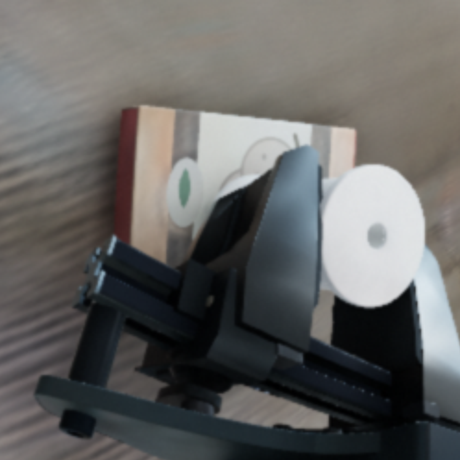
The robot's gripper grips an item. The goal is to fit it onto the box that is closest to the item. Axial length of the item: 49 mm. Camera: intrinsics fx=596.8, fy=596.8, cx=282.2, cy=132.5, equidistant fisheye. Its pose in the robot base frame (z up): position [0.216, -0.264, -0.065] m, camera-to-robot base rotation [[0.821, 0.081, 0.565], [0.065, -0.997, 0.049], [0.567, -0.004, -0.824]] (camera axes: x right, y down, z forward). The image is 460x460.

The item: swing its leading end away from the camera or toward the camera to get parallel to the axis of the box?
toward

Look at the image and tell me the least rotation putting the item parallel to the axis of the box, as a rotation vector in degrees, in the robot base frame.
[6, 1, 0]

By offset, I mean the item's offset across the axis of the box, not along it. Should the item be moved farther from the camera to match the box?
Yes

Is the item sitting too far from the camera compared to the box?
No

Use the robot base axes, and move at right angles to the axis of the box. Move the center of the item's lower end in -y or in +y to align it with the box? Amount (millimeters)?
+y, 7.0 mm

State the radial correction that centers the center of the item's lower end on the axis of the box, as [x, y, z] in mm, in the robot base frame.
[3.0, 7.0, 0.0]

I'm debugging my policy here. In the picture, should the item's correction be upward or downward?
Upward

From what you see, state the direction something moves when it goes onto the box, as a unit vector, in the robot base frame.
[0.00, 0.00, -1.00]

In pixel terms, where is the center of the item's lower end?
(254,229)

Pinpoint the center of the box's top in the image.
(256,203)

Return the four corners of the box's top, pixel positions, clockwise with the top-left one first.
(140,104), (359,128), (348,278), (129,292)

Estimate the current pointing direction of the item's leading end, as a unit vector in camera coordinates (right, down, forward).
[-0.56, 0.10, 0.82]

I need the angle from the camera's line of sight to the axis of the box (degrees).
33 degrees

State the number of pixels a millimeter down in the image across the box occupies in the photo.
3.5

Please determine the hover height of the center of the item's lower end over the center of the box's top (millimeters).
4.6 mm

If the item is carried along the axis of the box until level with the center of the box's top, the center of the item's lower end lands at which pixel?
(245,227)

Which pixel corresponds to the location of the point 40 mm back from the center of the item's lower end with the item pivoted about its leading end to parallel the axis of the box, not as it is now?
(350,252)
